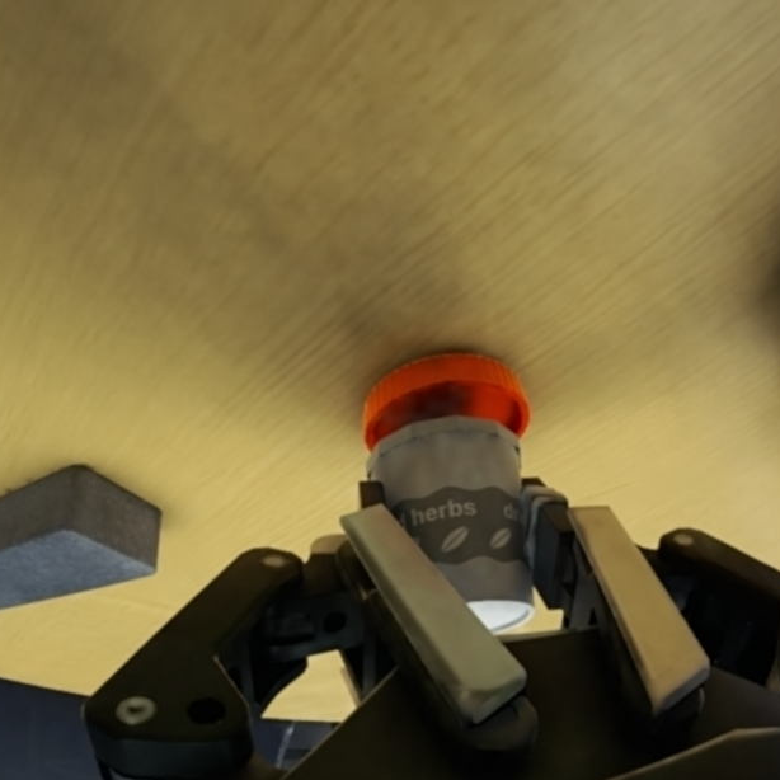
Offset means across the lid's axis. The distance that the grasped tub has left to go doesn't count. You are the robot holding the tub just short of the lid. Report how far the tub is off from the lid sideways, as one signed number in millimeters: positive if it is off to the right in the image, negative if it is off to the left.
-2.8 mm
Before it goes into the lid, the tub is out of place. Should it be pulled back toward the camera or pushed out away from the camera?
Pushed out
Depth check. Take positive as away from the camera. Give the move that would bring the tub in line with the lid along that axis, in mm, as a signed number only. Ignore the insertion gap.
+3.0
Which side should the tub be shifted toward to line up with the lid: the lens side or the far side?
the far side
